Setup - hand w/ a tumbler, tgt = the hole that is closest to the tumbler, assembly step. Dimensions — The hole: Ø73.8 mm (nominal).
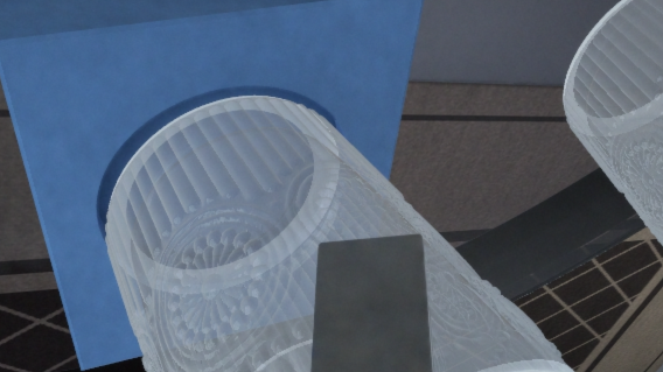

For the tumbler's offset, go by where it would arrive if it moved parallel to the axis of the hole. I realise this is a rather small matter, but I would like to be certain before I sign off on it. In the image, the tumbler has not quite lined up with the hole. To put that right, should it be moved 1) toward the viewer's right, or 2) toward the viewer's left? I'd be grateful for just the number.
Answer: 1
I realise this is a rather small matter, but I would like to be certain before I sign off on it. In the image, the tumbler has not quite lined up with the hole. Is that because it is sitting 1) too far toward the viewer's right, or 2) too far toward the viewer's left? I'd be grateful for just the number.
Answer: 2
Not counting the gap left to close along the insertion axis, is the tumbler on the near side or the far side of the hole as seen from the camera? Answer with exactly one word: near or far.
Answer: near
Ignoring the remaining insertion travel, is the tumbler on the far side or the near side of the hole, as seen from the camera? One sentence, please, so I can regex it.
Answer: It is on the near side.
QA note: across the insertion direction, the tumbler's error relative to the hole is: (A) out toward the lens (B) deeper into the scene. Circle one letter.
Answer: A
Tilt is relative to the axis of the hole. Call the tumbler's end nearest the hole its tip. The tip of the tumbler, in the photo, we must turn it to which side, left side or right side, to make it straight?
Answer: right
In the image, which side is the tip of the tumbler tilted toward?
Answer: Left
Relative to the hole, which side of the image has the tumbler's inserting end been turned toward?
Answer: Left
